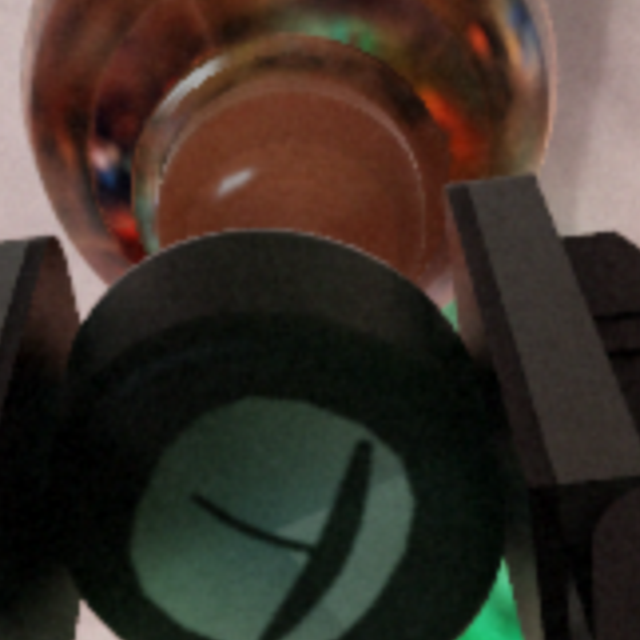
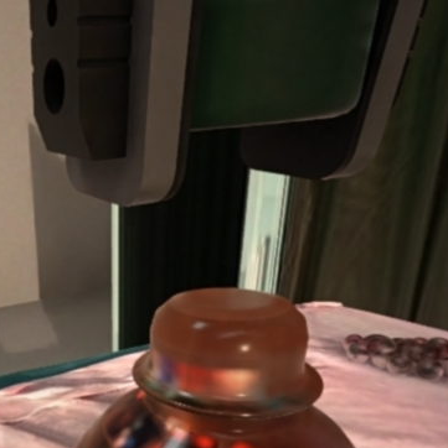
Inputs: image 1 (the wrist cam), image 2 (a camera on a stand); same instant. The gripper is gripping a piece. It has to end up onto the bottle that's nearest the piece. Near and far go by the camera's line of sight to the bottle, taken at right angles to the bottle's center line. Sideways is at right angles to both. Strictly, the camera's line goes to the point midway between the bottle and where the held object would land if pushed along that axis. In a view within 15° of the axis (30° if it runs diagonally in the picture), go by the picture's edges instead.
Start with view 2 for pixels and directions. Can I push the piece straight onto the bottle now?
Not yet. Tilt the piece's back end 3° away from the viewer, pivoting on its leading end. Then slide it straight on.
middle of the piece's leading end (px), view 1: [270, 398]
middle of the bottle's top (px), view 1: [292, 247]
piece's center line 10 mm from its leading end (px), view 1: [268, 478]
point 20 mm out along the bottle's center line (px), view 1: [297, 347]
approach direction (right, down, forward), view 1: [0.05, -0.23, 0.97]
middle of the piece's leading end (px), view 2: [232, 126]
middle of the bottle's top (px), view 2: [228, 298]
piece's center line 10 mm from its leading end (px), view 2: [240, 49]
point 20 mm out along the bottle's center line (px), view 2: [238, 177]
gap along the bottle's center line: 27 mm
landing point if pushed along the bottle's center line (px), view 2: [218, 300]
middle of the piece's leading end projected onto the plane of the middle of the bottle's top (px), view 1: [268, 252]
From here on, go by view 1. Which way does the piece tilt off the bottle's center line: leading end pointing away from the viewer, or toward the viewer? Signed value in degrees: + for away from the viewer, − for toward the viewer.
-3
